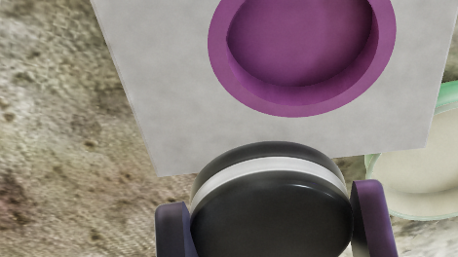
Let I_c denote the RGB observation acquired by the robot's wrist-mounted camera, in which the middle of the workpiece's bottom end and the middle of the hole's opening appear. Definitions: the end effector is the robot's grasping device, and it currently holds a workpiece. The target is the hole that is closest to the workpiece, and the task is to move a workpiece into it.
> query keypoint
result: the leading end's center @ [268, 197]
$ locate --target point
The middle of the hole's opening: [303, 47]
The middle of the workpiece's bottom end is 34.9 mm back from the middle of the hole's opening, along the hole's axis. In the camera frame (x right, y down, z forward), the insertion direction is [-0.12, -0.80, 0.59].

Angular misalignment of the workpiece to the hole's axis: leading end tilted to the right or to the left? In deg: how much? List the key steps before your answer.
Leading end at [268, 197]
10 mm back along its center line: [272, 227]
If it were straight, that would be at [272, 228]
The difference has a component of 0.5 px to the right
At about 4.05 px/mm, that's 0.5 / 4.05 = 0.1 mm
Its rear end leans asin(0.1 / 10) = 1° that way, so its leading end points to the left
Answer: 1 deg left

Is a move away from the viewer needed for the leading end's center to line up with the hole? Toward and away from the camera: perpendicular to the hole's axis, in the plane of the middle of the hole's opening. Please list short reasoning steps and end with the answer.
Leading end at [268, 197], hole at [303, 47]
Gap along the axis ≈ 34.9 mm
Pushed straight in, it lands at [258, 105]
Its miss has a component of 50.7 px away from the viewer
Scale that way ≈ 2.81 px/mm
Offset = 50.7 / 2.81 = 18.0 mm
Answer: No

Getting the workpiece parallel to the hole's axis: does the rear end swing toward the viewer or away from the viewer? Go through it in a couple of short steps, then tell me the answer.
Leading end at [268, 197]
10 mm back along its center line: [272, 227]
If it were straight, that would be at [272, 228]
The difference has a component of 1.4 px toward the viewer
At about 2.32 px/mm, that's 1.4 / 2.32 = 0.6 mm
Its rear end leans asin(0.6 / 10) = 3° that way, so its leading end points away from the viewer
Answer: Away

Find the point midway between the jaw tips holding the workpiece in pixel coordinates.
[270, 205]

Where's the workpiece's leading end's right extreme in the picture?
[344, 184]

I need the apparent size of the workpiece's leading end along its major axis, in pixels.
156

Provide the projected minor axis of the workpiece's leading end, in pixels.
103

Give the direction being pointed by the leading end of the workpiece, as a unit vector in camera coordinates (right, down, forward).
[-0.13, -0.76, 0.64]
